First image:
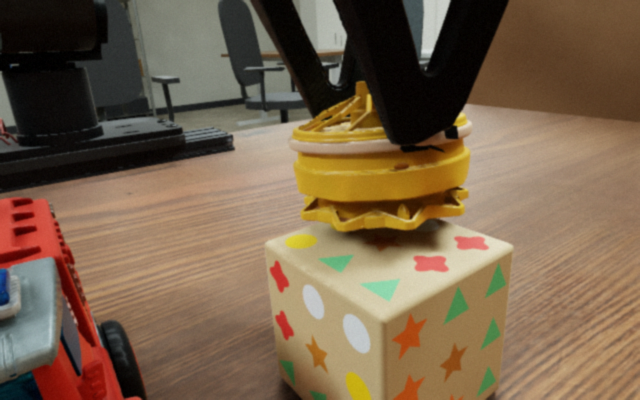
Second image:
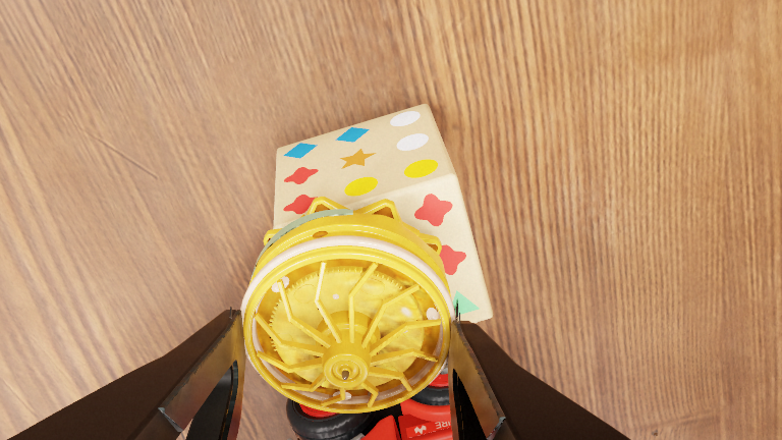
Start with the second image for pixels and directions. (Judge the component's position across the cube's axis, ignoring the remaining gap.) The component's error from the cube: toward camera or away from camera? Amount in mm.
Toward camera, 7 mm.
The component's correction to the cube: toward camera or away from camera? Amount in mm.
Away from camera, 7 mm.
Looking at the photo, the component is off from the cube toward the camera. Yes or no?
Yes
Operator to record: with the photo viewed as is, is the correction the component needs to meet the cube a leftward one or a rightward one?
Rightward
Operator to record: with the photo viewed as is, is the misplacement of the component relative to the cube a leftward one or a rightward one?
Leftward
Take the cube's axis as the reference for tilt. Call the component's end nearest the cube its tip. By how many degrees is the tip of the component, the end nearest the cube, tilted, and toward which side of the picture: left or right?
6° to the right
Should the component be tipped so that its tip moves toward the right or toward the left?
Its tip should move toward the left.
